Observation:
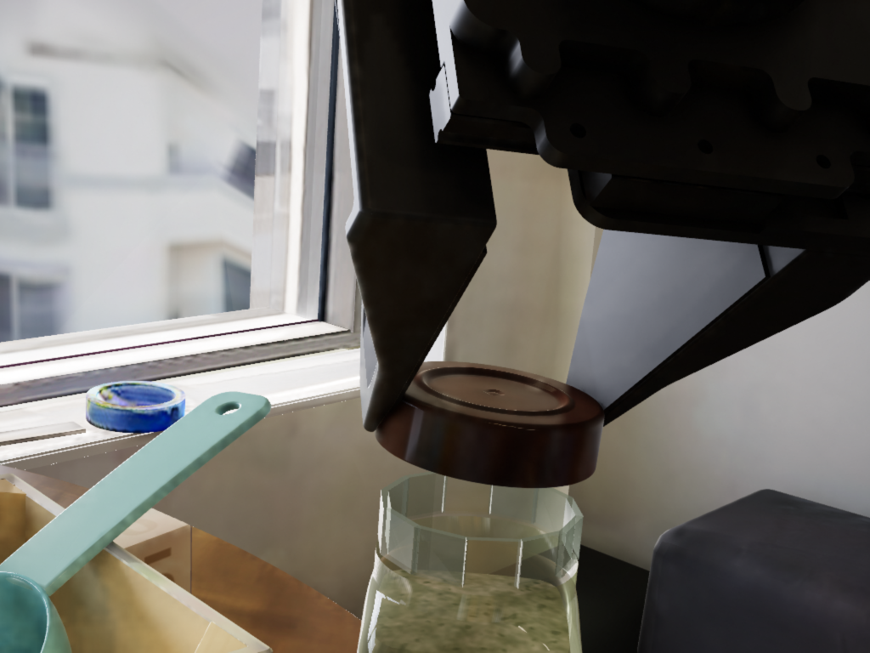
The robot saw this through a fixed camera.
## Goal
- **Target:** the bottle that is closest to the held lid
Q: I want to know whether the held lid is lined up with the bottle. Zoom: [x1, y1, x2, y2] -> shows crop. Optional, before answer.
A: [290, 260, 680, 650]
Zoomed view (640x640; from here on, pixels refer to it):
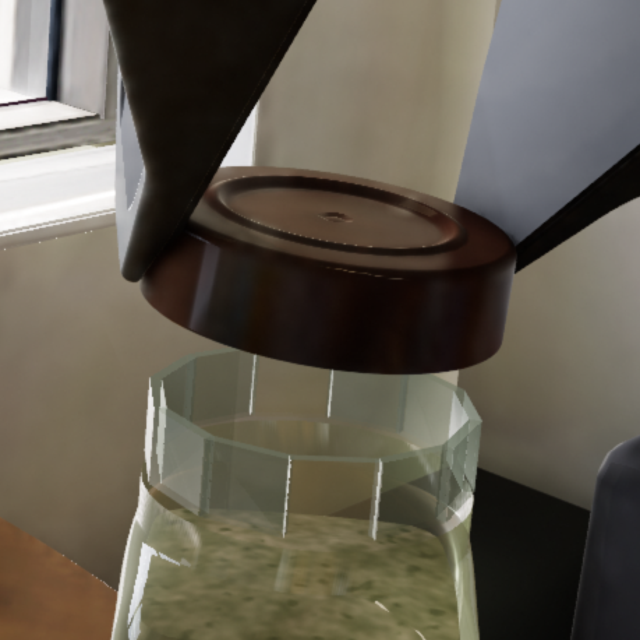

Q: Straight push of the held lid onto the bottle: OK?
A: No. Swing the held lid's top 4 degrees to the left, pivoting on its lower end. Move the held lid 13.6 mm nearer to the camera. Then guide it straight on.
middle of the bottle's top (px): (314, 398)
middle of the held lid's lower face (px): (320, 308)
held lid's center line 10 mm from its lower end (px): (332, 230)
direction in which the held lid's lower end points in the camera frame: [-0.14, 0.97, 0.21]
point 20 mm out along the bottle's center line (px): (328, 233)
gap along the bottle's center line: 6.6 mm
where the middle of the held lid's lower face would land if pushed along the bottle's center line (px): (315, 360)
